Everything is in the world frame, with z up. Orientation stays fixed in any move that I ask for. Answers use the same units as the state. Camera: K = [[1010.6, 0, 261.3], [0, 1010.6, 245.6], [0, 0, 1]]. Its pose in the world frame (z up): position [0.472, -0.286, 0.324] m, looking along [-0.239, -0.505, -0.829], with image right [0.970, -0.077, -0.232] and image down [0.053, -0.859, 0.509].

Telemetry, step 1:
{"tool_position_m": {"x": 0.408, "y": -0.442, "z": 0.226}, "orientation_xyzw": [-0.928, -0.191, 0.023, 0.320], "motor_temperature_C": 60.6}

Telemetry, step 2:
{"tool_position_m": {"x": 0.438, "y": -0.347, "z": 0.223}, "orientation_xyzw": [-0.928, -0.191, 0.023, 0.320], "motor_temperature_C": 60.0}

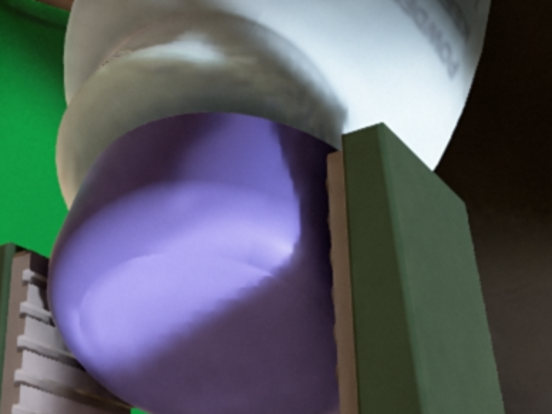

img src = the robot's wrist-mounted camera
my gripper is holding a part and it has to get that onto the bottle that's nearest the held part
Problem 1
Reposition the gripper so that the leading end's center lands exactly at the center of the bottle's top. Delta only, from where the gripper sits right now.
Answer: {"x": -0.009, "y": 0.004, "z": -0.007}
